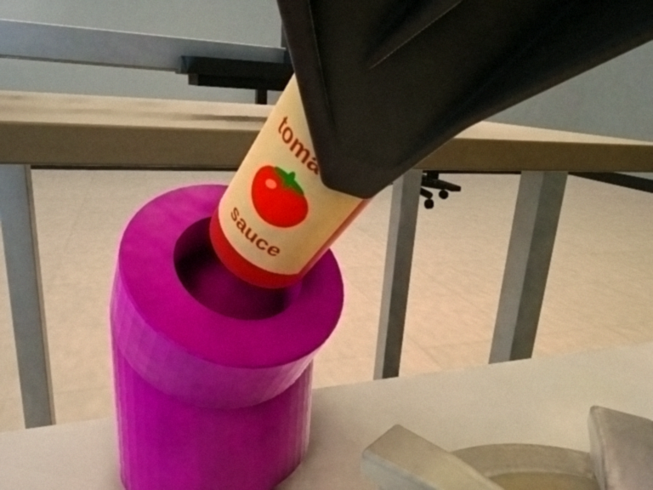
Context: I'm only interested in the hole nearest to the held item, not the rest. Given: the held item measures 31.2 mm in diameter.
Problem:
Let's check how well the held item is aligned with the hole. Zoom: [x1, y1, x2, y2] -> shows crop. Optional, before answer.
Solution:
[100, 100, 390, 390]
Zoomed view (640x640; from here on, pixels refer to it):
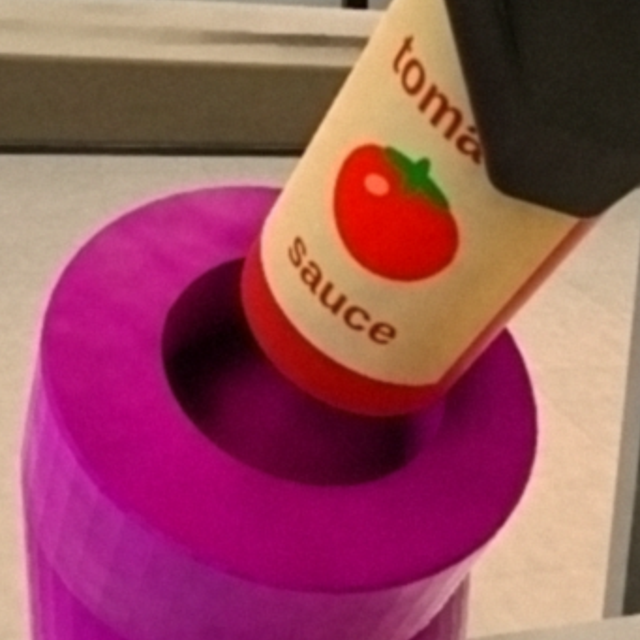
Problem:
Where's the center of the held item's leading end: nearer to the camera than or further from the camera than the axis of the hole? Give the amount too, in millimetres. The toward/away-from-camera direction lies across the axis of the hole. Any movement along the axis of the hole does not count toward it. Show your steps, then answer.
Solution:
Leading end at (352, 316), hole at (310, 361)
Gap along the axis ≈ 2.3 mm
Pushed straight in, it lands at (347, 328)
Its miss has a component of 45.8 px further from the camera
Scale that way ≈ 5.76 px/mm
Offset = 45.8 / 5.76 = 8.0 mm
Final answer: 8.0 mm further
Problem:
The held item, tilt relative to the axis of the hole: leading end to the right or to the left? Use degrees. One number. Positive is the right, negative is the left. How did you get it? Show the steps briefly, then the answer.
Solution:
Leading end at (352, 316)
30 mm back along its center line: (460, 167)
If it were straight, that would be at (431, 146)
The difference has a component of 35.4 px to the right
At about 8.96 px/mm, that's 35.4 / 8.96 = 4.0 mm
Its tail end leans asin(4.0 / 30) = 8° that way, so its leading end points to the left
Final answer: -8
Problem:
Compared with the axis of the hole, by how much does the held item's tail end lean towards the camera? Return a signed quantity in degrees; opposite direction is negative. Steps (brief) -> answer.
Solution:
If it were straight, the held item would be seen about 44° from end-on
It's seen about 43° from end-on
Its tail end leans 44 - 43 = 1° nearer to the camera, so its leading end points further from the camera
Final answer: +1
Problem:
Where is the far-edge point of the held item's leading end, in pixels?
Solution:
(386, 242)
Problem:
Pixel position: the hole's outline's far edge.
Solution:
(352, 270)
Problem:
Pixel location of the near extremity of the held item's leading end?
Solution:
(313, 403)
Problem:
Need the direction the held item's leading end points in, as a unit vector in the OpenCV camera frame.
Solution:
[-0.49, 0.55, 0.67]
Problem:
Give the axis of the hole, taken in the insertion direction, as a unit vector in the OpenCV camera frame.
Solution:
[-0.38, 0.63, 0.67]
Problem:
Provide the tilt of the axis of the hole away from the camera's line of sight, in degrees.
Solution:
41
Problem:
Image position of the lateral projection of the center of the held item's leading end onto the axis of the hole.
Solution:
(315, 350)
